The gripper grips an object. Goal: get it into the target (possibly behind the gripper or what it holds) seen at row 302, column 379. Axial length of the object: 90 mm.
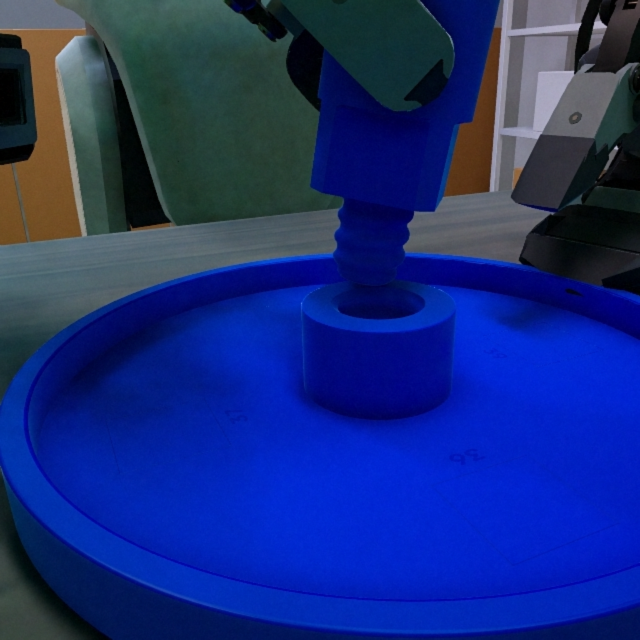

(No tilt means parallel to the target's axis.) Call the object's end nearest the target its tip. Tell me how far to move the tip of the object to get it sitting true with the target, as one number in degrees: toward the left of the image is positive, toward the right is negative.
-10°

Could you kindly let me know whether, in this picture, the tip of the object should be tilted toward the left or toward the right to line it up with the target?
The tip should be tilted toward the right.

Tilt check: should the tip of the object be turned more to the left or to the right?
right

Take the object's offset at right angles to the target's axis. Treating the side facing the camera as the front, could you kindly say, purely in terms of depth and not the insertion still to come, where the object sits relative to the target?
Behind it

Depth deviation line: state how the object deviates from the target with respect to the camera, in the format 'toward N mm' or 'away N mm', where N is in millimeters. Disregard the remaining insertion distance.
away 16.5 mm

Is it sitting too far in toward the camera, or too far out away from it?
Too far out away from it

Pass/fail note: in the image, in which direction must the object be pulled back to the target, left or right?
Right
